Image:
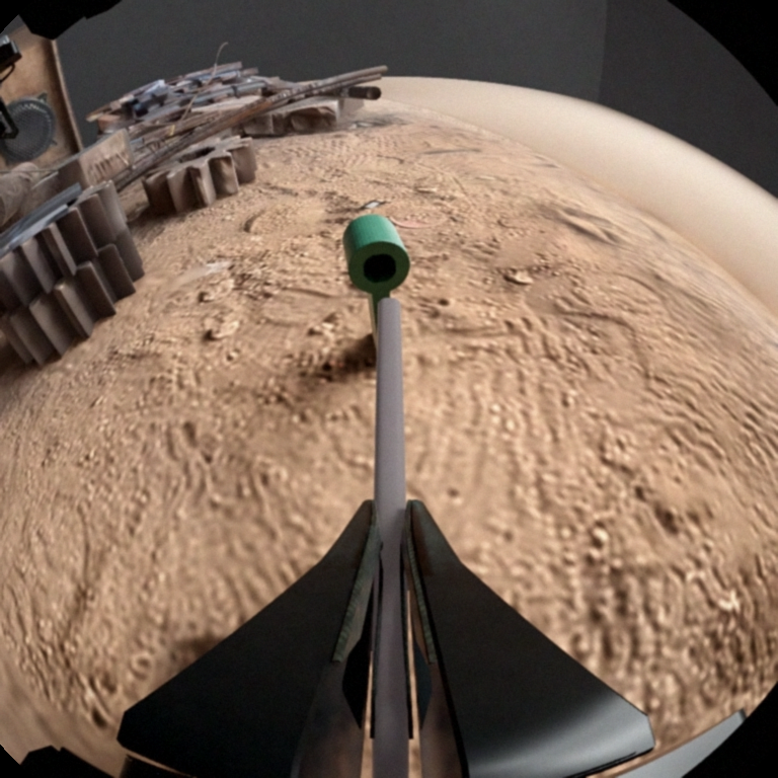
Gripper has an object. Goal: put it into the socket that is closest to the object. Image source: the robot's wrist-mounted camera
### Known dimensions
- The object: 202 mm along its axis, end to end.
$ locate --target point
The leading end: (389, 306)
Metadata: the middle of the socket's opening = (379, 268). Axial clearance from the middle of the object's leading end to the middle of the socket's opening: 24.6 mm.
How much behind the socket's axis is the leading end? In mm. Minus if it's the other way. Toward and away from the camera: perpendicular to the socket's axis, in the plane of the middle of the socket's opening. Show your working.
Leading end at (389, 306), socket at (379, 268)
Gap along the axis ≈ 24.6 mm
Pushed straight in, it lands at (379, 276)
Its miss has a component of 7.1 px away from the viewer
Scale that way ≈ 1.79 px/mm
Offset = 7.1 / 1.79 = 4.0 mm
=> 4.0
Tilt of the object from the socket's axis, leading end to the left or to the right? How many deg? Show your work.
Leading end at (389, 306)
50 mm back along its center line: (389, 407)
If it were straight, that would be at (418, 397)
The difference has a component of 30.6 px to the left
At about 3.06 px/mm, that's 30.6 / 3.06 = 10.0 mm
Its rear end leans asin(10.0 / 50) = 12° that way, so its leading end points to the right
=> right, 12°
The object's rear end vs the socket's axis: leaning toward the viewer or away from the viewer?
away
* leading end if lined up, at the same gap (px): (389, 298)
